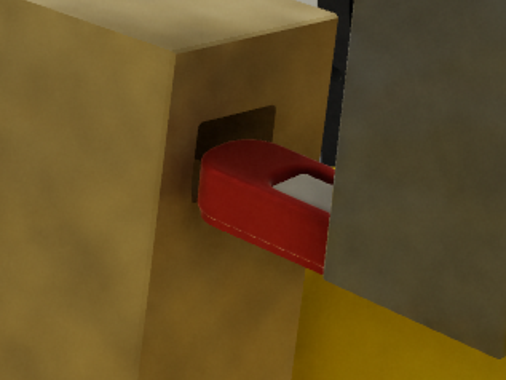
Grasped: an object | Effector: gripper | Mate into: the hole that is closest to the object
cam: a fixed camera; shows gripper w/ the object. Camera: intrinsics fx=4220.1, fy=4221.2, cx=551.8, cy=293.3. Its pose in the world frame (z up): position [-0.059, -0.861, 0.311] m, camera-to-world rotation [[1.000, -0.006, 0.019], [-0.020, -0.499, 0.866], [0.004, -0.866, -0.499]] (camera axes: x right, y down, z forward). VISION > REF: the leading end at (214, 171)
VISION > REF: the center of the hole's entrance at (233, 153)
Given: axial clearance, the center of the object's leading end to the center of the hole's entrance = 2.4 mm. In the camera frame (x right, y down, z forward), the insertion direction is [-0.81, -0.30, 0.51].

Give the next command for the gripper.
Tilt the object's rear end 3° up in the image, pivoting on its leading end. Twist it 7° clockwise, as seen from its rear end. Shift the object 2.9 mm up in the image and 5.8 mm away from the camera. Then guide it straight in.
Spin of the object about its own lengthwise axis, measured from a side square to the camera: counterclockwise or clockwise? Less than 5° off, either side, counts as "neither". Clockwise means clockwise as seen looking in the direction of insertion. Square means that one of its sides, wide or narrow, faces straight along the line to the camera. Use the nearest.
counterclockwise
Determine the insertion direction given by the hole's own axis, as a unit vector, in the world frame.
[-0.80, 0.60, 0.00]
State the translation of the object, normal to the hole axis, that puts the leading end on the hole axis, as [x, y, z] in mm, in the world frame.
[3.8, 5.1, -1.0]
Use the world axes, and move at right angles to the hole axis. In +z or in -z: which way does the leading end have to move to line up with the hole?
-z
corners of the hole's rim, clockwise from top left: (198, 122), (277, 103), (267, 183), (188, 204)
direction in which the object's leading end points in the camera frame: [-0.81, -0.35, 0.48]
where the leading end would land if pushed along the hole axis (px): (199, 166)
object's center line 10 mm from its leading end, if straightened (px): (279, 195)
